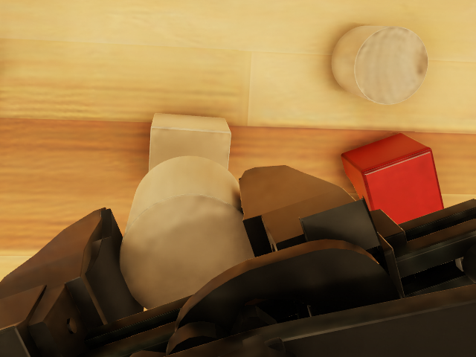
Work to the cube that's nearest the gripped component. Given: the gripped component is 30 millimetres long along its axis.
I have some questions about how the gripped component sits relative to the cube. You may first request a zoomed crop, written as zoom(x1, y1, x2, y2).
zoom(10, 10, 300, 300)
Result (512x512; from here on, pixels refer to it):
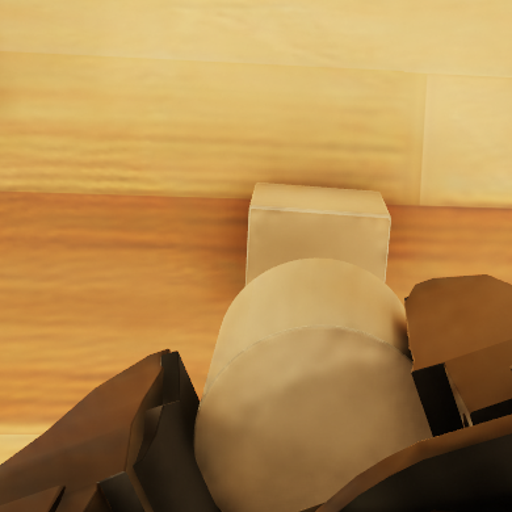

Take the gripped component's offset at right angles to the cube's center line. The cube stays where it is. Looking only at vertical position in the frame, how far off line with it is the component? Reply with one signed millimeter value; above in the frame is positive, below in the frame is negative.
+5.8 mm

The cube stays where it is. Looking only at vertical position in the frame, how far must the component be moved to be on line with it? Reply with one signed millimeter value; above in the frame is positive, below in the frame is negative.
-5.8 mm
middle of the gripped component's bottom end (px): (317, 352)
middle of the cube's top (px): (316, 278)
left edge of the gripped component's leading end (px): (217, 355)
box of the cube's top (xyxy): [241, 205, 392, 347]
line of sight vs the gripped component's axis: 21°
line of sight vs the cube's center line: 16°
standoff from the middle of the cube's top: 60.7 mm
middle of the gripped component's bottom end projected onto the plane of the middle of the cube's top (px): (312, 252)
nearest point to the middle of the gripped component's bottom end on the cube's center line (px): (323, 388)
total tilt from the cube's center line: 1°
